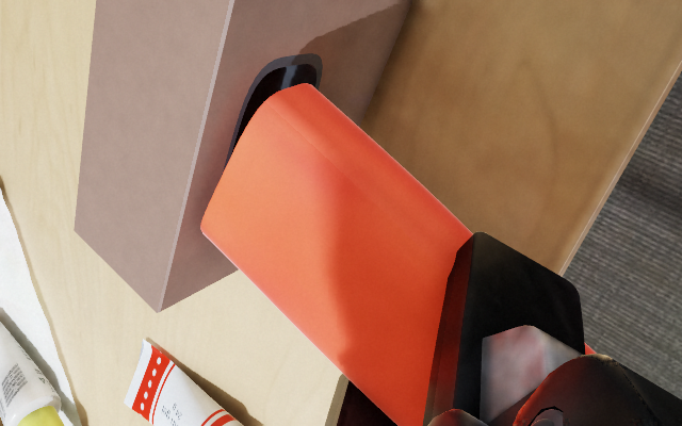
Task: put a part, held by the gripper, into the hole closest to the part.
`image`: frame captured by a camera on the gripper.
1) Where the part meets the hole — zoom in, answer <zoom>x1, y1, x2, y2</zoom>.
<zoom>60, 0, 470, 410</zoom>
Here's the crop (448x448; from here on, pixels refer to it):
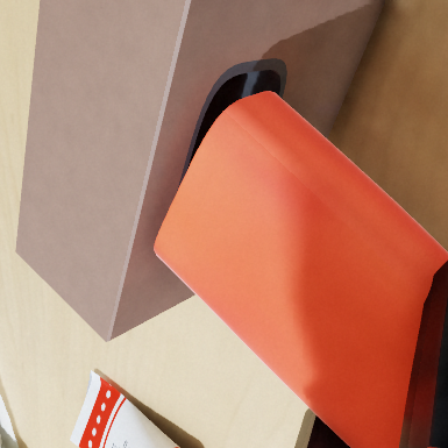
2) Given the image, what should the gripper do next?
Swing the part's back end 5° up in the image and 10° towards the camera, pivoting on its leading end. Shift the part 3 mm up in the image and 8 mm away from the camera. Then slide it straight in.
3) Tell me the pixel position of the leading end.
(210, 175)
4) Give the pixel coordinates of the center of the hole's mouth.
(225, 165)
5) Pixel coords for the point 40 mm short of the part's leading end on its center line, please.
(362, 320)
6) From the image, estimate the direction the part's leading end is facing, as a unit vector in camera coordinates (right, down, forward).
[-0.72, -0.67, 0.17]
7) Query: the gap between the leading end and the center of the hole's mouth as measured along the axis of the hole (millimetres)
4 mm
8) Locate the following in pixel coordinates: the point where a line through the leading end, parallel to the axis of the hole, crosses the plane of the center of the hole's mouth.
(198, 165)
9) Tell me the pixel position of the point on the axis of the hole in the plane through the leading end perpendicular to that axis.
(237, 174)
